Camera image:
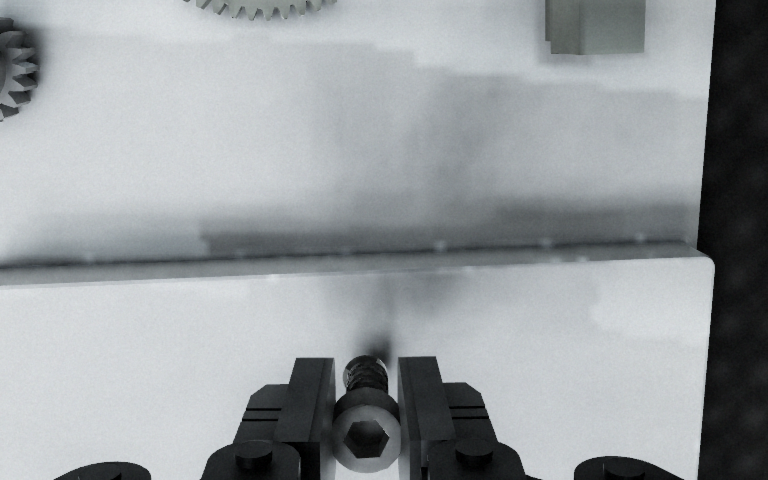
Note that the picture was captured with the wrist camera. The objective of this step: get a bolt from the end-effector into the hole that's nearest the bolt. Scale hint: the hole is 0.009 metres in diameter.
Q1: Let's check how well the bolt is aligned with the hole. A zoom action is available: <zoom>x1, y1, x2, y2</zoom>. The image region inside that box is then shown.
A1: <zoom>290, 300, 440, 450</zoom>
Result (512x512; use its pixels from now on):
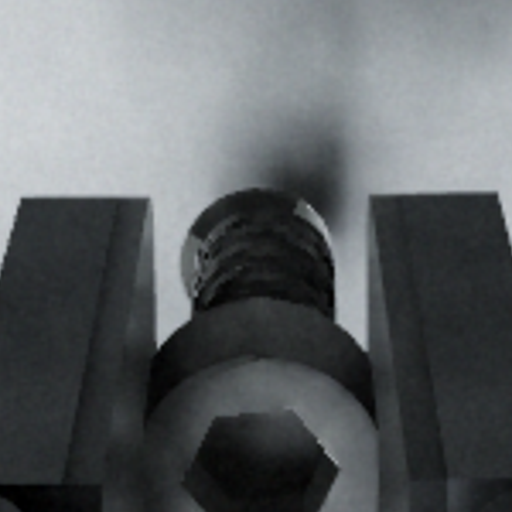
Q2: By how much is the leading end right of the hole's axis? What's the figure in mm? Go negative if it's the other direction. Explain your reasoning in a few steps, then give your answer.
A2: Leading end at (264, 270), hole at (256, 261)
Gap along the axis ≈ 2.5 mm
Pushed straight in, it lands at (259, 254)
Its miss has a component of 4.7 px right
Scale that way ≈ 16.69 px/mm
Offset = 4.7 / 16.69 = 0.3 mm
Final answer: 0.3
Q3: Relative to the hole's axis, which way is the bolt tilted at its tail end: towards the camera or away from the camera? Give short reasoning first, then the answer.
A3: Leading end at (264, 270)
20 mm back along its center line: (261, 408)
If it were straight, that would be at (306, 416)
The difference has a component of 18.7 px towards the camera
At about 17.42 px/mm, that's 18.7 / 17.42 = 1.1 mm
Its tail end leans asin(1.1 / 20) = 3° that way, so its leading end points away from the camera
Final answer: towards
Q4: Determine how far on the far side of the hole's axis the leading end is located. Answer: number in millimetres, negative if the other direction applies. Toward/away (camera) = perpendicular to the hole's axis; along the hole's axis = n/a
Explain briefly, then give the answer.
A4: Leading end at (264, 270), hole at (256, 261)
Gap along the axis ≈ 2.5 mm
Pushed straight in, it lands at (259, 254)
Its miss has a component of 5.5 px towards the camera
Scale that way ≈ 15.5 px/mm
Offset = 5.5 / 15.5 = 0.4 mm
Final answer: -0.4
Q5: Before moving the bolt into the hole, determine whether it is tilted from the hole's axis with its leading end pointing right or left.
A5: right
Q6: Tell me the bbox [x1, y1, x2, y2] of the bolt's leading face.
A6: [194, 204, 334, 336]
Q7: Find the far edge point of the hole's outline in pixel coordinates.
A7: (276, 328)
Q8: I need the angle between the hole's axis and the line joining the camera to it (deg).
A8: 23
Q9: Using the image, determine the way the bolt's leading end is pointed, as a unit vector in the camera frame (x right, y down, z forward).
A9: [-0.01, -0.21, 0.98]
